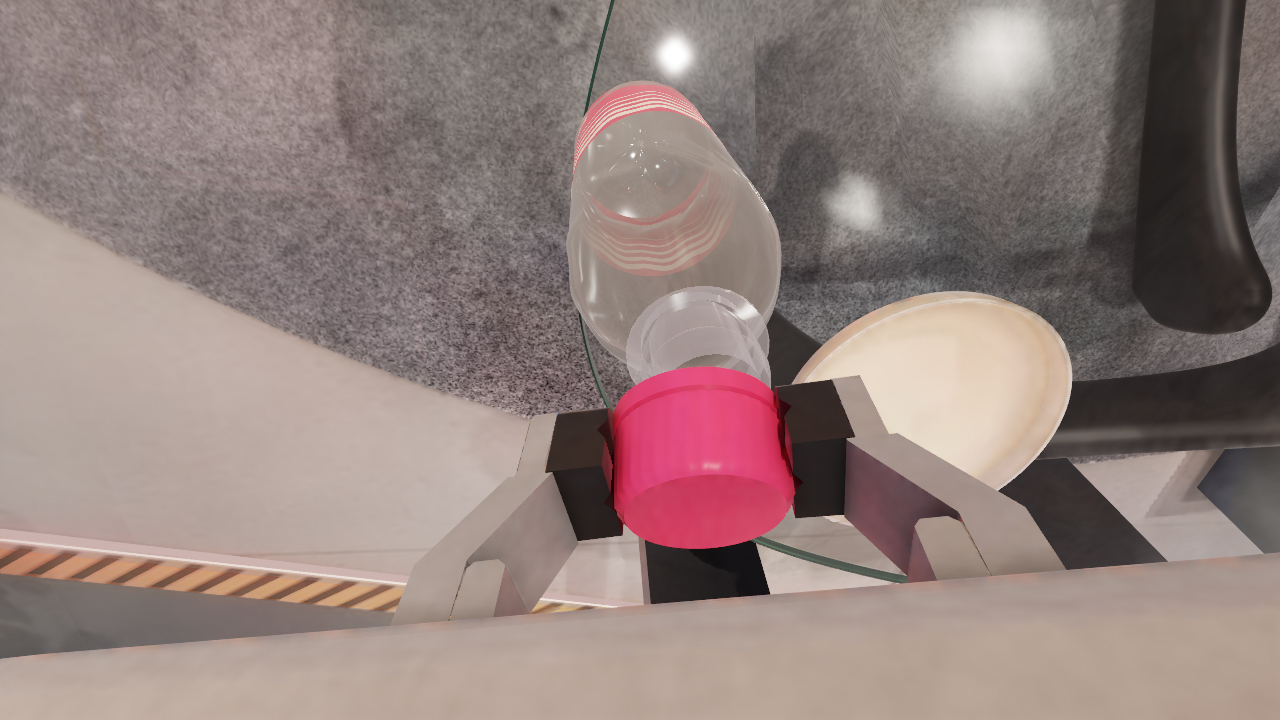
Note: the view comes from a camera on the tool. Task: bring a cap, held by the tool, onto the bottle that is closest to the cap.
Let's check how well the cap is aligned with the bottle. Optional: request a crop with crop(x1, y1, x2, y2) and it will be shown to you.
crop(580, 250, 880, 550)
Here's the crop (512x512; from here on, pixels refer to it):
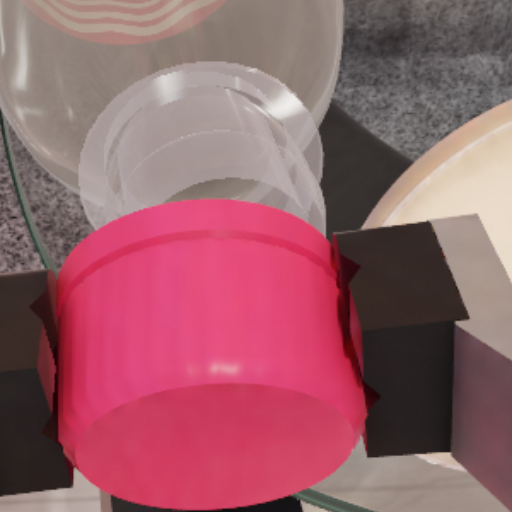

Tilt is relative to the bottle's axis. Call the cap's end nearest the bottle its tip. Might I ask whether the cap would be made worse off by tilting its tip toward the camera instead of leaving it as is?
Yes

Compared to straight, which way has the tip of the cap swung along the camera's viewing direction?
Toward the camera

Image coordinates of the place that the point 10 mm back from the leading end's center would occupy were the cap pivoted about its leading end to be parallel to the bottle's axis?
(211,351)

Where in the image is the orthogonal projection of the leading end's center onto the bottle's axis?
(238,307)

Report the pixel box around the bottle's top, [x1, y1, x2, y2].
[116, 163, 328, 333]

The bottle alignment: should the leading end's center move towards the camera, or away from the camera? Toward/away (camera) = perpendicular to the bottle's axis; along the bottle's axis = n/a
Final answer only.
away

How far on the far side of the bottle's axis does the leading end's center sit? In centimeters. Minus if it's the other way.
-0.39

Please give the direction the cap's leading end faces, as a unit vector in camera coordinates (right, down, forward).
[-0.02, -0.76, 0.65]

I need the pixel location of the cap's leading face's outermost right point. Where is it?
(339,268)

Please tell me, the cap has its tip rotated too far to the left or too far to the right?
Too far to the right.

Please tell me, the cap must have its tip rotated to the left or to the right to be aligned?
To the left.

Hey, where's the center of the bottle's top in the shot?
(222,253)

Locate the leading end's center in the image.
(197,289)

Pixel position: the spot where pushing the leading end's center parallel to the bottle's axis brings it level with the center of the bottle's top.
(184,236)

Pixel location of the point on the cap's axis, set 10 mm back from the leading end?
(205,369)

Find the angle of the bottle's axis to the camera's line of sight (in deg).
38

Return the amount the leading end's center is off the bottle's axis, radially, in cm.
0.55

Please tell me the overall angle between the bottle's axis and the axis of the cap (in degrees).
16
